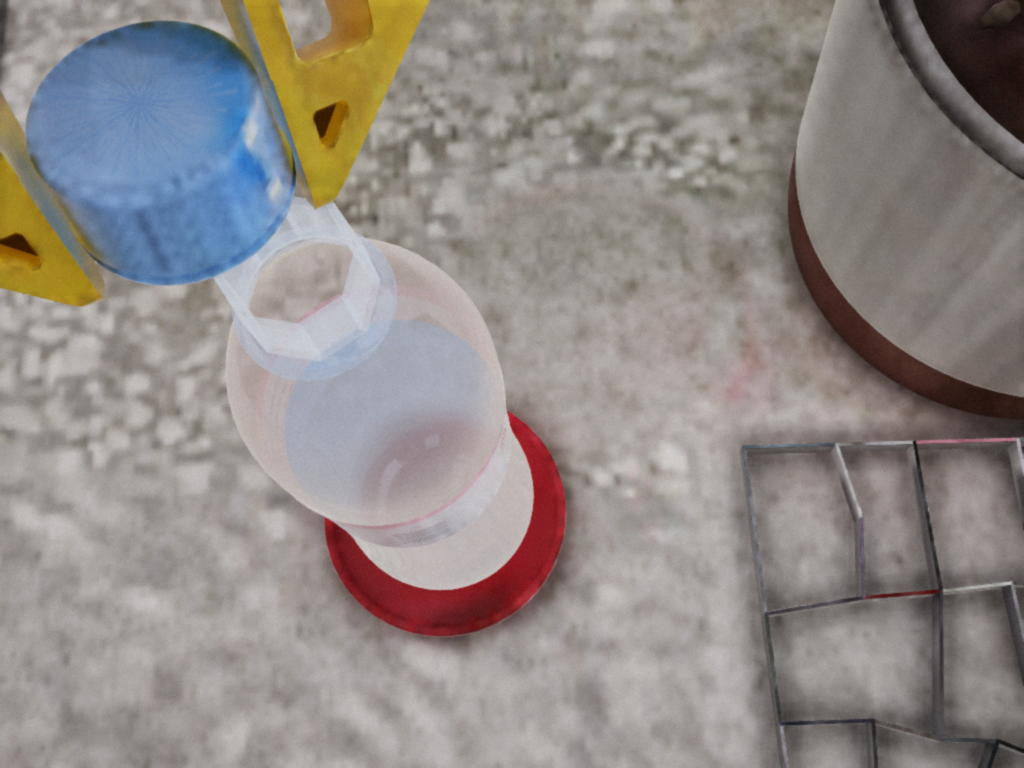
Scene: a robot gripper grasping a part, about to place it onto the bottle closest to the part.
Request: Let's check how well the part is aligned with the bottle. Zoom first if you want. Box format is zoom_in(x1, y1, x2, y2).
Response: zoom_in(0, 0, 460, 460)
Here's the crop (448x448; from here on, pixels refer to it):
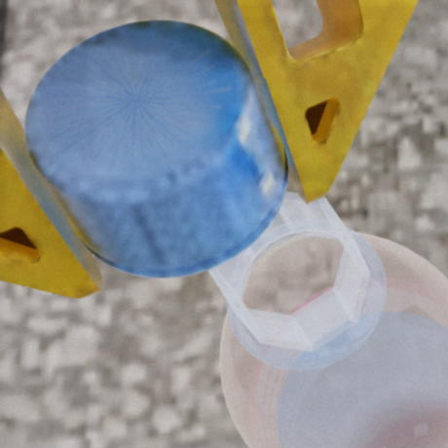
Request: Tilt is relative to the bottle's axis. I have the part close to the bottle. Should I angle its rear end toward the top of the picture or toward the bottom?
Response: Bottom
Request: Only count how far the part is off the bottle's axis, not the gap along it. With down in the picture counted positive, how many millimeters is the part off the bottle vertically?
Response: 5.1 mm
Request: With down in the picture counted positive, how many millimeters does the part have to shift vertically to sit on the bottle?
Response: -5.1 mm
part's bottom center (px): [181, 188]
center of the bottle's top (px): [280, 253]
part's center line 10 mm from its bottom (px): [158, 144]
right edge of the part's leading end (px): [289, 185]
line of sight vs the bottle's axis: 29°
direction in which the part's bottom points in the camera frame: [0.06, 0.46, 0.89]
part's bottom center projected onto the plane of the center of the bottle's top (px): [251, 280]
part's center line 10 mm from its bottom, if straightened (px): [156, 154]
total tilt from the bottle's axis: 9°
